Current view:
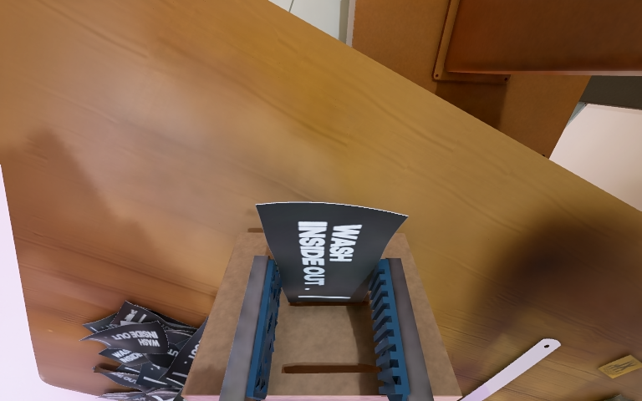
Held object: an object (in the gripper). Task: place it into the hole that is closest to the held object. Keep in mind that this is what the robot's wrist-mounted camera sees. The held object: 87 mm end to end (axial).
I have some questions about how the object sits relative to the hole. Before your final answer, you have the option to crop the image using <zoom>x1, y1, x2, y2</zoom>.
<zoom>160, 60, 440, 340</zoom>
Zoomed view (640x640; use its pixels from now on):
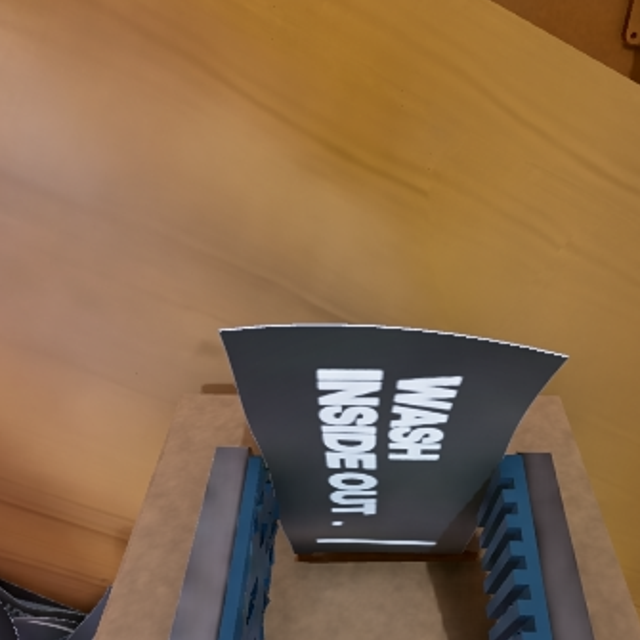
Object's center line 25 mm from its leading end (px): (379,517)
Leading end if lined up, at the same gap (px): (387,552)
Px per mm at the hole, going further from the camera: 4.0
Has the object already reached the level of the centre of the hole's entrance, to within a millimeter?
Yes
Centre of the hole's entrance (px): (387,553)
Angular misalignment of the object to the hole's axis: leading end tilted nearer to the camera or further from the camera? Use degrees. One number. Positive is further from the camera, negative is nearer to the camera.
+12
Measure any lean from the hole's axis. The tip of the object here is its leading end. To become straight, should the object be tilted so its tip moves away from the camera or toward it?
It should be tilted so its tip moves toward the camera.
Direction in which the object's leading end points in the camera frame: [0.00, 0.62, 0.79]
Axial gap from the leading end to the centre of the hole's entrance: 0.3 mm
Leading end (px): (377,552)
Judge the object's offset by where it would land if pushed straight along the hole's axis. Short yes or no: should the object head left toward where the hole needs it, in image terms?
No
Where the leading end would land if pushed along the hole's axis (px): (377,553)
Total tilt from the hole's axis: 12°
